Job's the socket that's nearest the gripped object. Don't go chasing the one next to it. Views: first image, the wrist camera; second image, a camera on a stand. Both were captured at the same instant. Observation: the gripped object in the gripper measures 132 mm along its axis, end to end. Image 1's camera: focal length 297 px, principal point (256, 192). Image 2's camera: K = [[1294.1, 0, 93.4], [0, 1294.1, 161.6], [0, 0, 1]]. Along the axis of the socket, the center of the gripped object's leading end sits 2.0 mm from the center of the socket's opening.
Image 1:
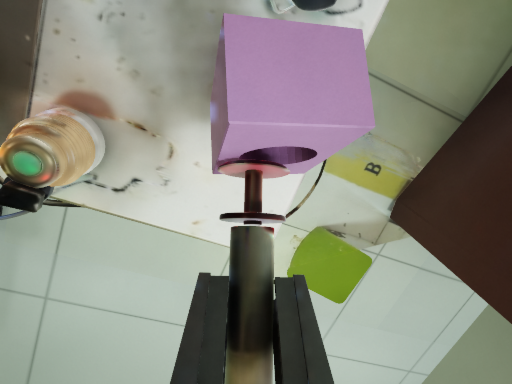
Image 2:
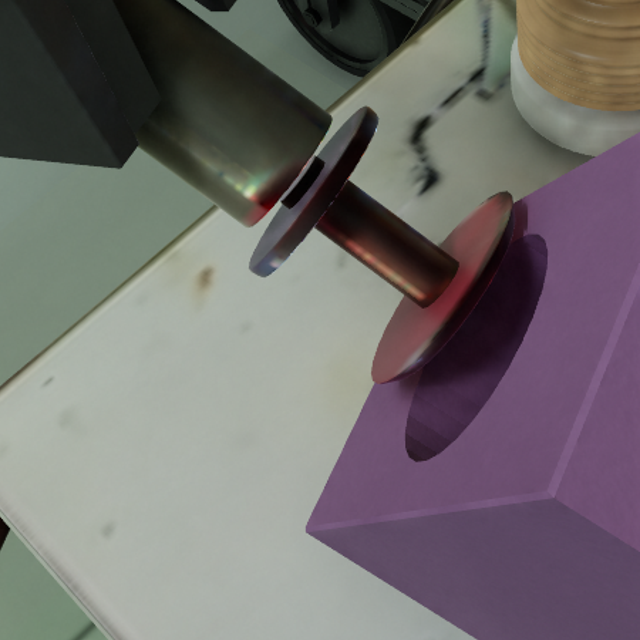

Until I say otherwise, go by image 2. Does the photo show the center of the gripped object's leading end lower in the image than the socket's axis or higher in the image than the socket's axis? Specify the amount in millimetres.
Higher, 4.2 mm
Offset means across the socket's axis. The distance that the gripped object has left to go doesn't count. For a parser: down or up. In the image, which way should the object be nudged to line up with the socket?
down
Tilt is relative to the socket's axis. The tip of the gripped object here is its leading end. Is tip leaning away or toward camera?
toward
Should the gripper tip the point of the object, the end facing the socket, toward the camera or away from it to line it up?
Away from it
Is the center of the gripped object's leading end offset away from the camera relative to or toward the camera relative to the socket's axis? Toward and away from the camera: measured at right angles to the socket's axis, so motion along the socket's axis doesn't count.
Away
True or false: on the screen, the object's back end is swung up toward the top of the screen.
True
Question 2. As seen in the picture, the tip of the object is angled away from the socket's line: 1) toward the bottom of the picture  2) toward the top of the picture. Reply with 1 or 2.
1
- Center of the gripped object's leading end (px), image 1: (254, 166)
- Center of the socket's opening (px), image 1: (278, 156)
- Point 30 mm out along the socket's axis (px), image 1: (283, 224)
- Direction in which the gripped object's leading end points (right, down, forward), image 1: [0.02, -0.98, 0.20]
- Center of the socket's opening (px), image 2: (474, 344)
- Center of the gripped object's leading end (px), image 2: (453, 294)
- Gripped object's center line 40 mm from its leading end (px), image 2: (223, 123)
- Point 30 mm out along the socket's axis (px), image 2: (278, 221)
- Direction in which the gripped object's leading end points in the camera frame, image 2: [0.80, 0.60, -0.02]
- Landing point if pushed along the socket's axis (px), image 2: (465, 302)
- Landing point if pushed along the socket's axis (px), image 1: (253, 162)
